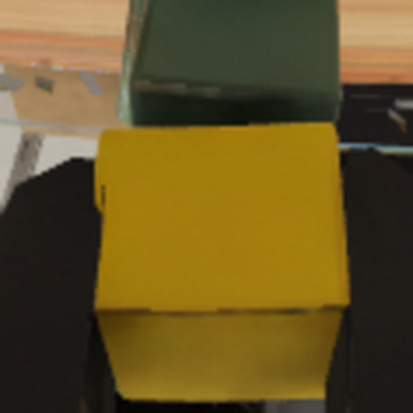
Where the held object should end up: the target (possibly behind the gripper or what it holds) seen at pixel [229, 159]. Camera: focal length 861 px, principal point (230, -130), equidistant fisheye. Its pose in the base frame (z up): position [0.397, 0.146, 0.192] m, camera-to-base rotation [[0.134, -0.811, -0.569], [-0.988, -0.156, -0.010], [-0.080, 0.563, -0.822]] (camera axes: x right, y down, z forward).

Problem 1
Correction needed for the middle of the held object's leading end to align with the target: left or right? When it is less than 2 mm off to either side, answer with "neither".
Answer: neither
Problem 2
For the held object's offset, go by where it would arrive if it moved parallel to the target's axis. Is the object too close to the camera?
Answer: Yes.
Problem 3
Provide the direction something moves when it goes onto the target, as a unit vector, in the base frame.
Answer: [0.00, 0.00, -1.00]
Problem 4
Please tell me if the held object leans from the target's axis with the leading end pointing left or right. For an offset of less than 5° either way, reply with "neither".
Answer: neither
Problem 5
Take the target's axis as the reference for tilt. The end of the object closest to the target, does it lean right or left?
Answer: It leans left.
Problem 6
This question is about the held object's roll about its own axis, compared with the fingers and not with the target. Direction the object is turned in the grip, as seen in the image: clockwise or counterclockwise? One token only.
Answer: counterclockwise
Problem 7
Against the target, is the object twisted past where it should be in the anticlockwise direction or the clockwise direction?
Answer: anticlockwise
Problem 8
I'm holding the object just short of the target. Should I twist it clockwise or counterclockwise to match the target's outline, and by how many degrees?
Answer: Clockwise, 6.5 degrees.
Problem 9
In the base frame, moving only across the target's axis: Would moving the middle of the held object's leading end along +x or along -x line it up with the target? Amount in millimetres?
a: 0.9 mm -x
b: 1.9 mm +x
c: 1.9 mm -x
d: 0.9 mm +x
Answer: c
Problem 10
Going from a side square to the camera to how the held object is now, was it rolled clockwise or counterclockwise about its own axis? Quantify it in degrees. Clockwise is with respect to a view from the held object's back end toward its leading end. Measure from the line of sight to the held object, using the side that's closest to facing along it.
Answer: counterclockwise, 4.9°
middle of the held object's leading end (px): (224, 188)
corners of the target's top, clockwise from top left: (126, 81), (343, 100), (316, 221), (134, 205)
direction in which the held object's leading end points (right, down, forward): [0.01, -0.57, 0.82]
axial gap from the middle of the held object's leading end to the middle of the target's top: 6.5 mm
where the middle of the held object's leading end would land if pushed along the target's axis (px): (228, 151)
